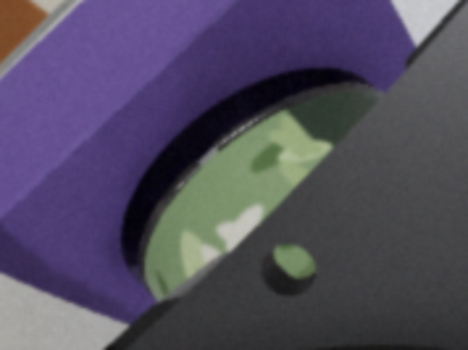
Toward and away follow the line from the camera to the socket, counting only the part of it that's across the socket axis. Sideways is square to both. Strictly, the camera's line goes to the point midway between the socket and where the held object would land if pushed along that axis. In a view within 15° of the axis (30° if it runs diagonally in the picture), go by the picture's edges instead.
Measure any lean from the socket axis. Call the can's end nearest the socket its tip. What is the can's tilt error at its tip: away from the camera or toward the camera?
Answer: The tip is off by 4.0° toward the camera.
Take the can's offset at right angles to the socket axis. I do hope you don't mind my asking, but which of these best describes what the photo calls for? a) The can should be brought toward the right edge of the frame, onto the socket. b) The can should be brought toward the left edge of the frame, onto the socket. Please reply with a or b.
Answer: b
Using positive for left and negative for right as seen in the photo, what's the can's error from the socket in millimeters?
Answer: -1.0 mm
